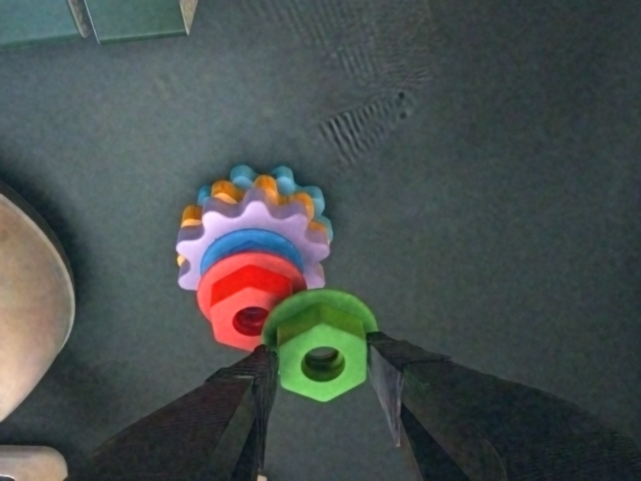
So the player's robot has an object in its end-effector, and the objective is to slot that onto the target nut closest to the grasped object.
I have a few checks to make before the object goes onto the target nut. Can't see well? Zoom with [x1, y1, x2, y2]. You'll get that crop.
[160, 120, 520, 480]
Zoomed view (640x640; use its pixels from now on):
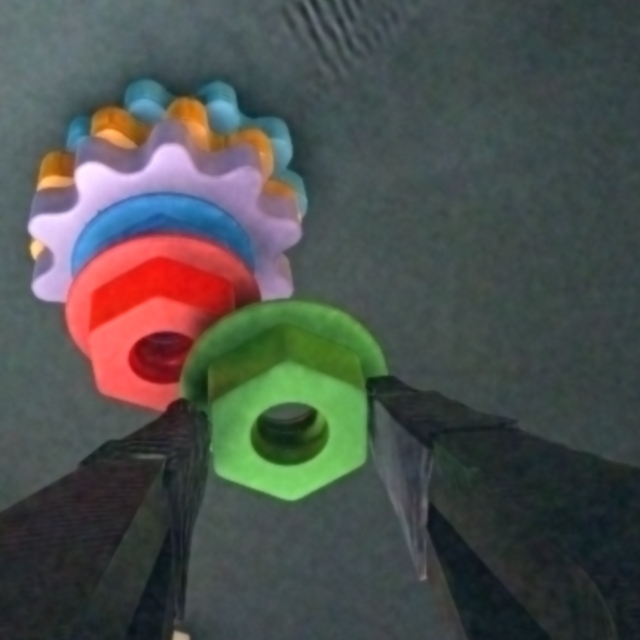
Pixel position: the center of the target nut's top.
[165, 359]
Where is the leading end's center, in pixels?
[283, 384]
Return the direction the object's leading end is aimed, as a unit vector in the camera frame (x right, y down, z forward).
[-0.08, -0.44, 0.90]
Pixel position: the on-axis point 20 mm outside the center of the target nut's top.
[165, 455]
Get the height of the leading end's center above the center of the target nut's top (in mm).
5 mm
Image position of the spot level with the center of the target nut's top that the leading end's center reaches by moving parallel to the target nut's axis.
[280, 363]
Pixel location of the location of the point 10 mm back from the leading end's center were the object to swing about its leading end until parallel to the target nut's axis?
[290, 431]
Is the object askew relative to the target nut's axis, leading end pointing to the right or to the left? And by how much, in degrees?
Right, 1 degree
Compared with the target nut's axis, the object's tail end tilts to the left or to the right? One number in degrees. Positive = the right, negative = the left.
-1
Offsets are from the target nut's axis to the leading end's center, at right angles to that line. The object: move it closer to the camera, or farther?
Closer
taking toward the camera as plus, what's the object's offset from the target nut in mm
-3 mm
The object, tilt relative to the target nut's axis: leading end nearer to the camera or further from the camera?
Further
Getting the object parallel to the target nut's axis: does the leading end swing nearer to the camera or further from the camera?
Nearer
